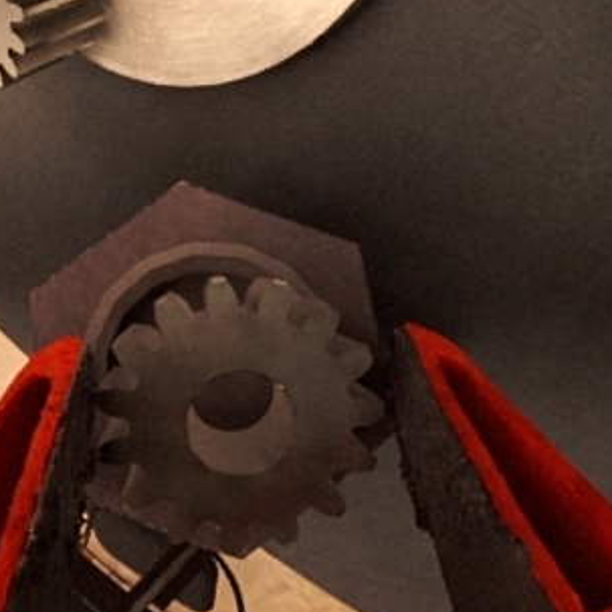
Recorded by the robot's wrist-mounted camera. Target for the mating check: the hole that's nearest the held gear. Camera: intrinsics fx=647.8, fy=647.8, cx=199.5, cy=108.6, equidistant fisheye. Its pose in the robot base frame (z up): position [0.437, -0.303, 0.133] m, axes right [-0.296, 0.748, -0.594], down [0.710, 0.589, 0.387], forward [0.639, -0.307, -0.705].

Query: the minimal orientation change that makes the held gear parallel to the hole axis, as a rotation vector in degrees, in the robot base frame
[4, -9, 8]
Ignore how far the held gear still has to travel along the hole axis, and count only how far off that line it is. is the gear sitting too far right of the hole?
yes
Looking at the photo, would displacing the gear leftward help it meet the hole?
Yes
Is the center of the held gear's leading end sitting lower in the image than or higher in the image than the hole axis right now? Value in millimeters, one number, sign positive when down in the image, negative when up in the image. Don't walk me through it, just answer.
5.0
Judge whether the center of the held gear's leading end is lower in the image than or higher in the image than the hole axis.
lower
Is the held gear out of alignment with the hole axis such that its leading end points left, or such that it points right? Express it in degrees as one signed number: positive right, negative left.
-1.0
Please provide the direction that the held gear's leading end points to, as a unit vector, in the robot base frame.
[0.80, -0.16, -0.58]
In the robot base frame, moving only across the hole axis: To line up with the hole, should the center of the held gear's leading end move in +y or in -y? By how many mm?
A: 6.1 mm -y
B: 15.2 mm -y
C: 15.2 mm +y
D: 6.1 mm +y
A
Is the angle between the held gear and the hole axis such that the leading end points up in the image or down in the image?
up
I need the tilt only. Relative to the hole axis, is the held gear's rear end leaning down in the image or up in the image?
down
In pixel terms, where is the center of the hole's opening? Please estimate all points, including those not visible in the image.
[210, 366]
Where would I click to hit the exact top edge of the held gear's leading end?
[231, 274]
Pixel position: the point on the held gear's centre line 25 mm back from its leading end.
[241, 423]
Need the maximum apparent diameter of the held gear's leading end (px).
235 px
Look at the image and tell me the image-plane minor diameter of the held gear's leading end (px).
223 px
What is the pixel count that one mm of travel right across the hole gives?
5.4
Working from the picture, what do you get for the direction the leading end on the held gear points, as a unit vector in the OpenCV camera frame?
[-0.01, 0.25, 0.97]
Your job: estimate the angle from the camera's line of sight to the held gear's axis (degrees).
11.2°
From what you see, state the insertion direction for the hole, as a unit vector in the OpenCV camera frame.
[0.01, 0.45, 0.89]
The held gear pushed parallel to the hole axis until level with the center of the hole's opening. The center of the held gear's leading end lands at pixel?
[230, 392]
